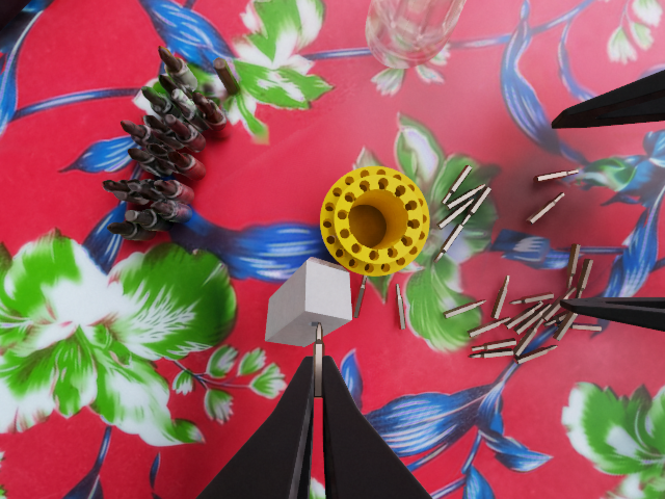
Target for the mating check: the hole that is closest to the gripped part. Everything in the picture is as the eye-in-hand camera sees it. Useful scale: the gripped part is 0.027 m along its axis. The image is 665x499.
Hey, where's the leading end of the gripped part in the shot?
(319, 322)
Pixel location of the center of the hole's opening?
(314, 323)
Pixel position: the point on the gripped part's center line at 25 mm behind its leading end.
(318, 391)
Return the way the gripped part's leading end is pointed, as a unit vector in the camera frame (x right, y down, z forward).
[-0.01, -0.84, 0.55]
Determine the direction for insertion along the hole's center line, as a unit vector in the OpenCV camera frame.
[-0.03, -0.82, 0.56]
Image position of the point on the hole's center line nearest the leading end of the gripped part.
(314, 326)
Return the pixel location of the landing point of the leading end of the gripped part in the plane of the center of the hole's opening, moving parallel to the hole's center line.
(319, 320)
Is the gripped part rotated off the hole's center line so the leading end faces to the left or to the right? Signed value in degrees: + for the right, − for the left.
+1
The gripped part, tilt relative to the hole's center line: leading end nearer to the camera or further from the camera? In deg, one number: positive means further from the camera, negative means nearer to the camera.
-1
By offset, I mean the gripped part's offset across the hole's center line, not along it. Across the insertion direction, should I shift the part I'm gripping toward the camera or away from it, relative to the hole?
I should shift it away from the camera.
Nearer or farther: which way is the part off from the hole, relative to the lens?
Nearer
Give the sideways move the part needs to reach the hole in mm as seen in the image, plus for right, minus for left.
-2 mm
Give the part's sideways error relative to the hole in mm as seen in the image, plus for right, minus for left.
+2 mm
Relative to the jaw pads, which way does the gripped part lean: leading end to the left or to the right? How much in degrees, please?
right, 1°
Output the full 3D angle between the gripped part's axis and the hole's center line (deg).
1°
